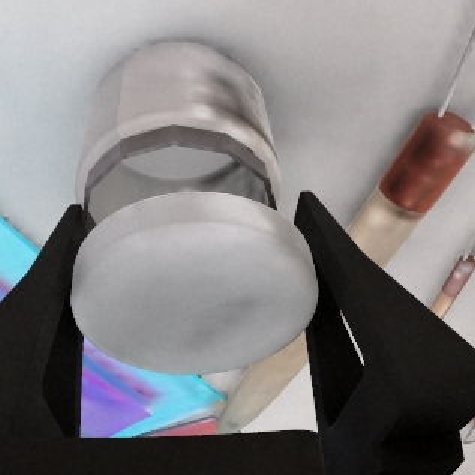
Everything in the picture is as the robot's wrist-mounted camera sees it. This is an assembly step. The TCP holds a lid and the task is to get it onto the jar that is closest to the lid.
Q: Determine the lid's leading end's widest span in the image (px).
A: 239

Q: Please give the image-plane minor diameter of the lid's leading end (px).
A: 154

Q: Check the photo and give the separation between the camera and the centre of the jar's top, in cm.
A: 16.3 cm

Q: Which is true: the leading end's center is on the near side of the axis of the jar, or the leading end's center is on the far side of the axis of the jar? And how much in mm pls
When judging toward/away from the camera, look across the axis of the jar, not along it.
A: 2.3 mm to the far side

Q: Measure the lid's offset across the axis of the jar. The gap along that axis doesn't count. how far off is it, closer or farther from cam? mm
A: farther, 2.3 mm

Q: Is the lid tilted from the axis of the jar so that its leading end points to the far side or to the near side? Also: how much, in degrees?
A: 1° to the near side

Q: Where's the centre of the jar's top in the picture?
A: [179, 222]

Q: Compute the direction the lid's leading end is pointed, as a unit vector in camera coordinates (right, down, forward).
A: [-0.11, -0.71, 0.69]

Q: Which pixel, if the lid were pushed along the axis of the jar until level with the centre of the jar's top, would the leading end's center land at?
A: [190, 227]

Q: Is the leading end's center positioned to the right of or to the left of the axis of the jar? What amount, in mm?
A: 3.1 mm right

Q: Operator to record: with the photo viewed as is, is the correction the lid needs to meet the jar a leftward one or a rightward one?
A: Leftward

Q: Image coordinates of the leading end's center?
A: [193, 280]

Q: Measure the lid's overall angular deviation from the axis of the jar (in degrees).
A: 1
